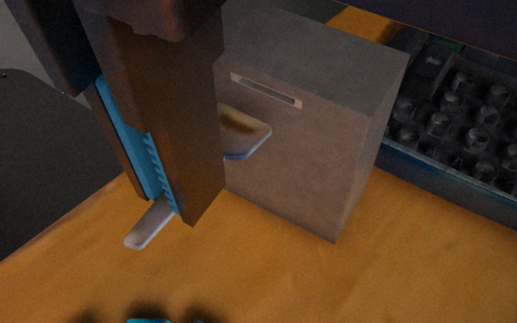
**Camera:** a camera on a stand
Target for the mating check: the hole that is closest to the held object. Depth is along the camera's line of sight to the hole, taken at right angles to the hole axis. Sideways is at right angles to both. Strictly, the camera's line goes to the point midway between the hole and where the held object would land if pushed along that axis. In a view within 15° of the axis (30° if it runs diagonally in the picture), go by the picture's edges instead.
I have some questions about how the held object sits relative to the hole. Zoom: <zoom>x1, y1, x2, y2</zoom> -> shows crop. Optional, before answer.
<zoom>90, 30, 350, 290</zoom>
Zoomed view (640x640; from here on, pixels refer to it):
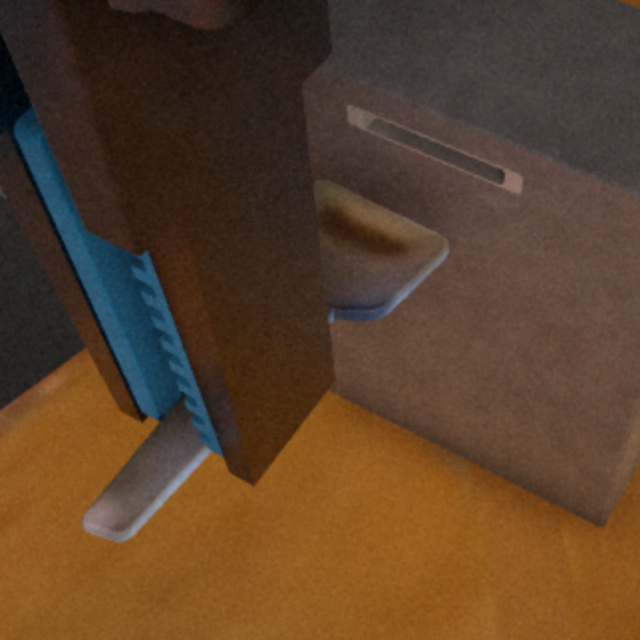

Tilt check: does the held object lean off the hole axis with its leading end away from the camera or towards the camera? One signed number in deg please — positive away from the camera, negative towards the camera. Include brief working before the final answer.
If it were straight, the held object would be seen about 53° from end-on
It's seen about 53° from end-on
Its rear end leans 53 - 53 = 0°
Final answer: 0

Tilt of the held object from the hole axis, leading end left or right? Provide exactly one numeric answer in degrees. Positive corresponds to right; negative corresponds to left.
1

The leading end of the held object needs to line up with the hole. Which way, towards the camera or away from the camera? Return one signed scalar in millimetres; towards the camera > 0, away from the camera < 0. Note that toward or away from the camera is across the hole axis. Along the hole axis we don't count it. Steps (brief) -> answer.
Leading end at [385, 208], hole at [432, 148]
Gap along the axis ≈ 12.4 mm
Pushed straight in, it lands at [430, 155]
Its miss has a component of 6.7 px away from the camera
Scale that way ≈ 4.52 px/mm
Offset = 6.7 / 4.52 = 1.5 mm
Final answer: 1.5
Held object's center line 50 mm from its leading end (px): [151, 468]
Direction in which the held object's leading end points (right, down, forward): [0.52, -0.65, 0.56]
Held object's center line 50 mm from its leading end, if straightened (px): [157, 476]
